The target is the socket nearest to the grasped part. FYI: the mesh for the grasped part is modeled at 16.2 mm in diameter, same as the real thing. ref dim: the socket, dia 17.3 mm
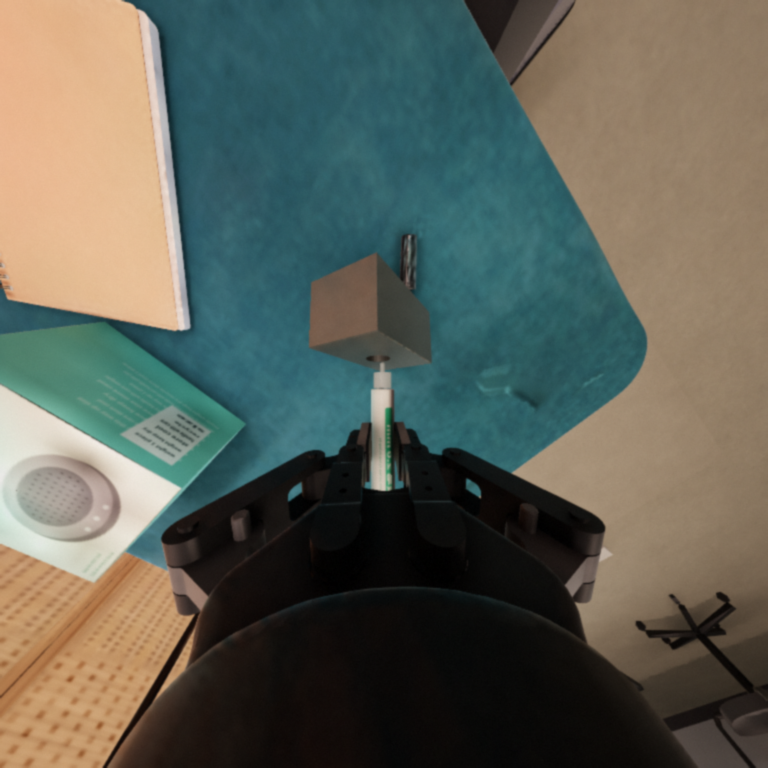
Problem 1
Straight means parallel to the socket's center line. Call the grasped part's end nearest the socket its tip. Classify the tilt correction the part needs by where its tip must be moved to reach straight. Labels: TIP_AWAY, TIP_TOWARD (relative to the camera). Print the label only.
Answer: TIP_AWAY
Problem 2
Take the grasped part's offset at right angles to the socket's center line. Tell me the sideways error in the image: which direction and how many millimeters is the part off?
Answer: Right, 2.9 mm
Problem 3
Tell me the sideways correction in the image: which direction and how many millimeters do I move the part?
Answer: Left, 2.9 mm
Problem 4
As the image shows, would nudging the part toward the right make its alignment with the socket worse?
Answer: Yes
